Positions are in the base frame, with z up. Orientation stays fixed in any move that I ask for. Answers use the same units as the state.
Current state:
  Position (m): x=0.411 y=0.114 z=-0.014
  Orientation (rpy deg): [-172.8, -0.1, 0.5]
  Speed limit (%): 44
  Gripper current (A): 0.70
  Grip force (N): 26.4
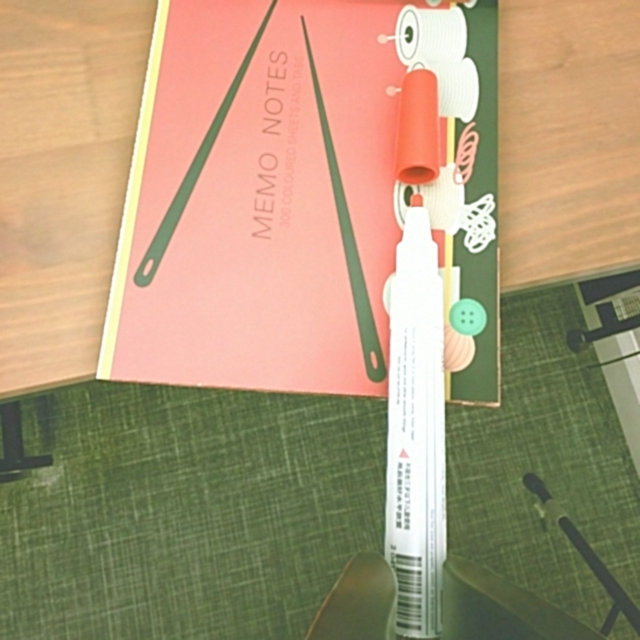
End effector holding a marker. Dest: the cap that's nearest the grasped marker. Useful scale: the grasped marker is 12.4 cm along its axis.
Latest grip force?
26.4 N
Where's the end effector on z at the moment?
-0.014 m
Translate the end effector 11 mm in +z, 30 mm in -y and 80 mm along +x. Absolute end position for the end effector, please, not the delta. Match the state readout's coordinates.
x=0.491 y=0.084 z=-0.003
